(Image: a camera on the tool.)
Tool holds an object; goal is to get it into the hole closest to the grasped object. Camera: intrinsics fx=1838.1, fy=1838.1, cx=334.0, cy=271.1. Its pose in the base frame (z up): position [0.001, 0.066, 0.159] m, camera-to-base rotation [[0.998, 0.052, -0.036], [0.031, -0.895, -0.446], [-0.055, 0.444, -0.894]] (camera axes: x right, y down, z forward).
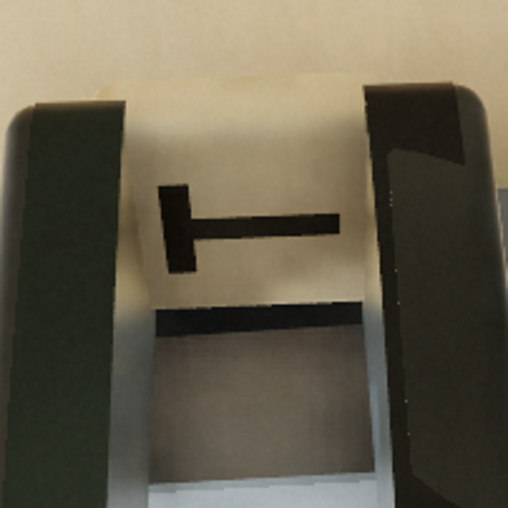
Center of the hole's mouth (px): [257, 291]
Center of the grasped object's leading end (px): [256, 286]
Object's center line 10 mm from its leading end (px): [250, 193]
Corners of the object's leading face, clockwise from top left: [119, 267], [391, 256], [395, 305], [118, 317]
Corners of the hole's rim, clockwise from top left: [114, 262], [405, 243], [406, 321], [107, 340]
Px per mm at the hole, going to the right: 13.8
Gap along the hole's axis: 7 mm
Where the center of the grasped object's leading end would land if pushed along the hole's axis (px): [271, 342]
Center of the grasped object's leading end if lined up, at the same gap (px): [242, 234]
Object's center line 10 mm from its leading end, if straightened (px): [232, 195]

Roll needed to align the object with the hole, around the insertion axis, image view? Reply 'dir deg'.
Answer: cw 3.2

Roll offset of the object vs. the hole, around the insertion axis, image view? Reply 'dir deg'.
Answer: ccw 3.2

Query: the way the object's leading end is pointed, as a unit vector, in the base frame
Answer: [0.01, -0.89, -0.45]

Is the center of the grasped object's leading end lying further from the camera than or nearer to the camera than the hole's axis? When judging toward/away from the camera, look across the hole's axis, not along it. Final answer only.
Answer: Nearer

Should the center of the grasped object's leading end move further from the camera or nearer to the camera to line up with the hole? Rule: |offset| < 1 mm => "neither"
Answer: Further

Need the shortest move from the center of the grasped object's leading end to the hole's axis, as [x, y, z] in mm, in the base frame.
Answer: [-1.4, 1.9, -4.1]

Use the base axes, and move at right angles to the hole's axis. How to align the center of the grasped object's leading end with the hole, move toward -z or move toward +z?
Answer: -z

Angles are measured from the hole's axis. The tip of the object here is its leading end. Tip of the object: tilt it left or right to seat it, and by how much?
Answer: Right by 6.6°

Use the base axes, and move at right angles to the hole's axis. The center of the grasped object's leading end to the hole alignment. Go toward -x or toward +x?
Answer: -x
